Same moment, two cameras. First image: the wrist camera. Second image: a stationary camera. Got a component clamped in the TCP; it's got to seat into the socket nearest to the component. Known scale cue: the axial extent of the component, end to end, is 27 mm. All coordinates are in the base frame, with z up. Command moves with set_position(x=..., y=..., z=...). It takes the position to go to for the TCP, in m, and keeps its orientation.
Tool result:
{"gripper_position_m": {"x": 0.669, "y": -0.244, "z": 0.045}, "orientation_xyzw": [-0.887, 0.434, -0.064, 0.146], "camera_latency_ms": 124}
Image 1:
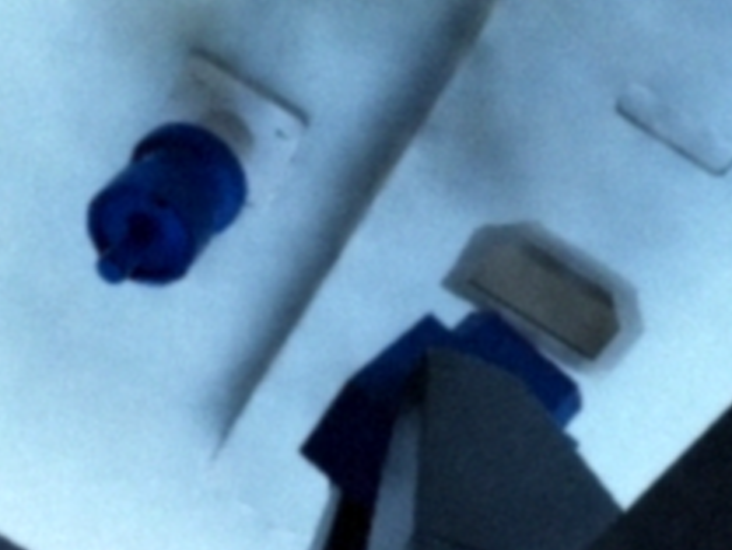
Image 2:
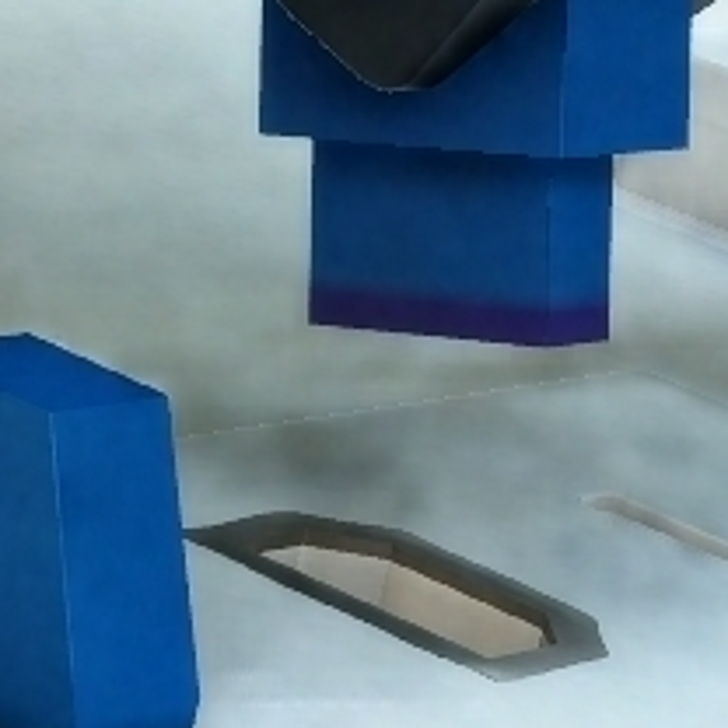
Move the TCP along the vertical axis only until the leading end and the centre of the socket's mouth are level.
set_position(x=0.669, y=-0.244, z=0.030)
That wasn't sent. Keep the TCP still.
set_position(x=0.669, y=-0.244, z=0.045)
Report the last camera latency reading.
124 ms
